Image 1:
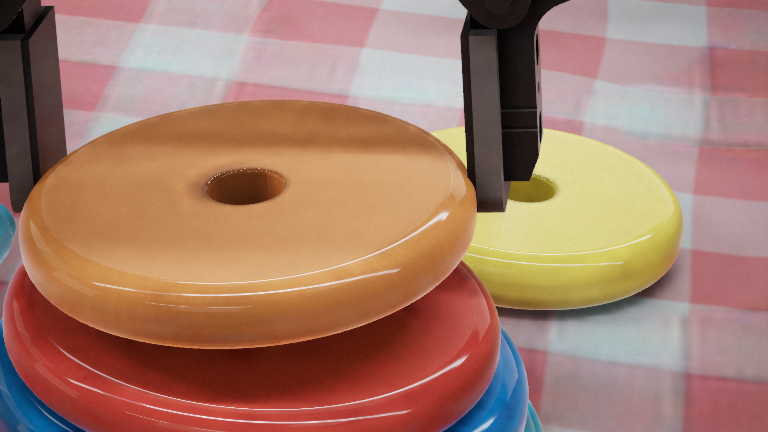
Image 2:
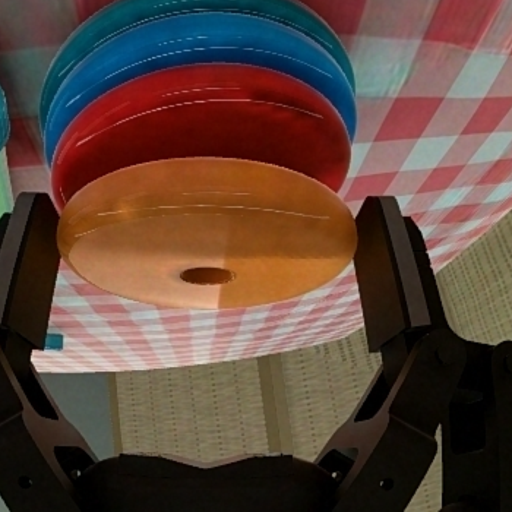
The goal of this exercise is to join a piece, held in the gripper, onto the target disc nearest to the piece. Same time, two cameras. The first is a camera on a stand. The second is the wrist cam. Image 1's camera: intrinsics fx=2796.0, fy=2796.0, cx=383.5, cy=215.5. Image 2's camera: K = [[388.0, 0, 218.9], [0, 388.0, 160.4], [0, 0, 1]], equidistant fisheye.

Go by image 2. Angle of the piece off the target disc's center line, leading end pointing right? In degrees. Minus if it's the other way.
8

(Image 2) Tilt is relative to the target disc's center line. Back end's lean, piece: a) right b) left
b

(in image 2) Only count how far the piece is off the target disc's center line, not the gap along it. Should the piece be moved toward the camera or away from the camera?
toward the camera

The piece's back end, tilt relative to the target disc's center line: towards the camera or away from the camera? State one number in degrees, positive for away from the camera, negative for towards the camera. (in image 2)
0
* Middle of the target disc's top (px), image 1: (254, 293)
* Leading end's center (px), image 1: (250, 246)
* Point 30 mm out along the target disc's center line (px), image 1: (263, 155)
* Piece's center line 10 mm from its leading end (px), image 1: (246, 199)
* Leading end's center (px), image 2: (207, 236)
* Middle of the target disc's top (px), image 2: (206, 204)
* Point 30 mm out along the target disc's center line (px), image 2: (219, 294)
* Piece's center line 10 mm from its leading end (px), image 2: (206, 267)
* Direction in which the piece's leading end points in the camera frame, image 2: [-0.01, -0.81, 0.59]
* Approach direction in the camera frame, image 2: [-0.14, -0.79, 0.59]
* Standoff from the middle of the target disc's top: 10.9 mm
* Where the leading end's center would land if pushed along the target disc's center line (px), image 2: (202, 206)
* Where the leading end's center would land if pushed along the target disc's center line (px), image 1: (247, 295)

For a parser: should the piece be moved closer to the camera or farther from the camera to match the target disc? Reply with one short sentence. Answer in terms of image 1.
It should be moved farther from the camera.

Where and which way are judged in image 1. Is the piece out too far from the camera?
No
